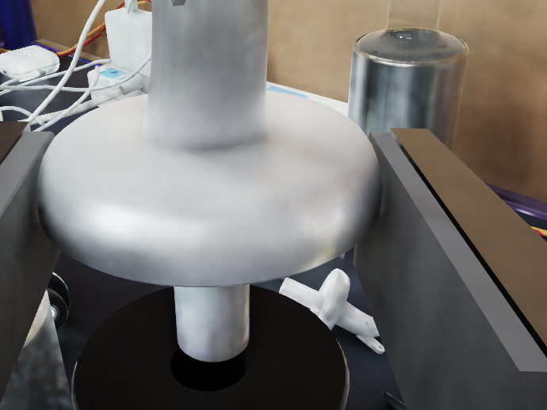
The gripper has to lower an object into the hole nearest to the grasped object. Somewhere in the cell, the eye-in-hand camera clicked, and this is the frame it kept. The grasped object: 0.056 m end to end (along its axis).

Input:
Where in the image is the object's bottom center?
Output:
(213, 341)
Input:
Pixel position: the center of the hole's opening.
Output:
(209, 362)
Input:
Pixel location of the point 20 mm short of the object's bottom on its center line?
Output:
(208, 188)
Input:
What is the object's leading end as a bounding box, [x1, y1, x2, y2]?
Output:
[177, 320, 249, 364]
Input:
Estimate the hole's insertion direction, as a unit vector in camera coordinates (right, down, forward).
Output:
[0.05, 0.84, 0.55]
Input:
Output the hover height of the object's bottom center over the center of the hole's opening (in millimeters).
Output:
3.3 mm
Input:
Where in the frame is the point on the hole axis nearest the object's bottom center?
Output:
(207, 342)
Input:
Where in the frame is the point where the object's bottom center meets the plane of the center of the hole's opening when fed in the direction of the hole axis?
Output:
(214, 361)
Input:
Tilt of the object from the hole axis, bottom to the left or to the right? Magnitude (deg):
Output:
Left, 1°
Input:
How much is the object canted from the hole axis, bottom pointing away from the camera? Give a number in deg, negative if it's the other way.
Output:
-4
